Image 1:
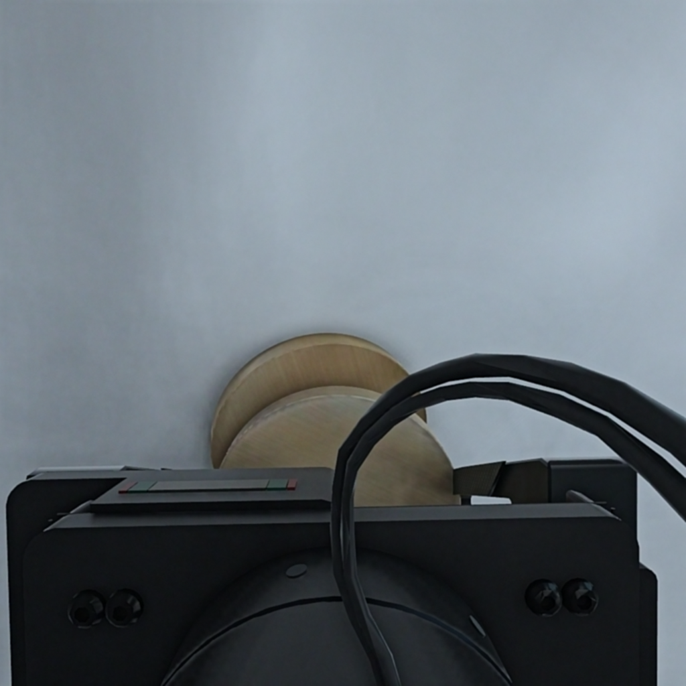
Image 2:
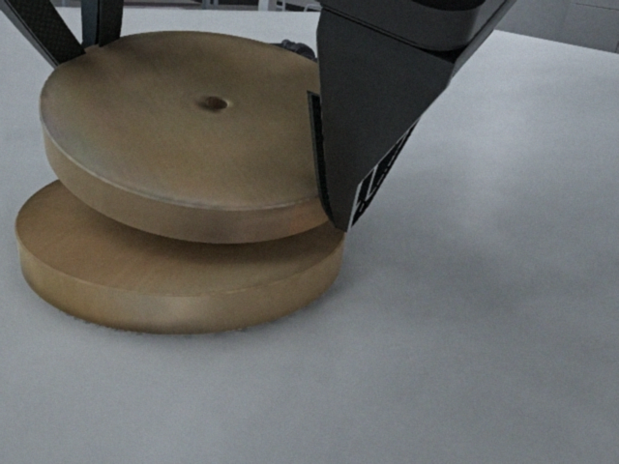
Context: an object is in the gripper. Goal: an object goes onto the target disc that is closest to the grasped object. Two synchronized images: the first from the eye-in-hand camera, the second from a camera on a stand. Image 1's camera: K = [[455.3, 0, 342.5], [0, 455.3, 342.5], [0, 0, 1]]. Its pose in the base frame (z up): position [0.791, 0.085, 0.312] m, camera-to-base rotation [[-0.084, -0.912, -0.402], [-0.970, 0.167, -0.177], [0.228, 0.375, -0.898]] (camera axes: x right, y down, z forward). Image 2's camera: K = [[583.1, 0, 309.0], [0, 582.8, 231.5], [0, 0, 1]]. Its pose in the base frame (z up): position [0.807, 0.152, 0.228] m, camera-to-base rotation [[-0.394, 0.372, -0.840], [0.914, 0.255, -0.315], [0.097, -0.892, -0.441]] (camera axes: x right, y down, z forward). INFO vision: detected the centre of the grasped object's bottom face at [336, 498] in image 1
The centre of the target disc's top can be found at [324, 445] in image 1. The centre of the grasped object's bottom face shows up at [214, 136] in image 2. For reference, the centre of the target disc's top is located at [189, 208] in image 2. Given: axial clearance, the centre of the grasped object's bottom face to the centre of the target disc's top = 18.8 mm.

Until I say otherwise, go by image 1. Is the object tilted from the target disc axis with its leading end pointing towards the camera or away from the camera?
away
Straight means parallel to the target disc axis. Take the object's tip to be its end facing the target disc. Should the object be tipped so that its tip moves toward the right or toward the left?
Its tip should move toward the left.
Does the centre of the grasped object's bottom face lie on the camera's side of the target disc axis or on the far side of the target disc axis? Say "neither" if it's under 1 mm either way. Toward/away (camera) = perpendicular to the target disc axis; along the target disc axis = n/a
far side
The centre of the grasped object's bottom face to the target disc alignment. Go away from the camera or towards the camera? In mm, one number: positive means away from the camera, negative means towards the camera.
-12
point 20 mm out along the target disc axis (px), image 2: [190, 141]
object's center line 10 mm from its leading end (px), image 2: [216, 106]
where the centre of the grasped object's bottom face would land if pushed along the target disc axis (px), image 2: [212, 195]
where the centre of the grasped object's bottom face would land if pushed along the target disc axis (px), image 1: [326, 468]
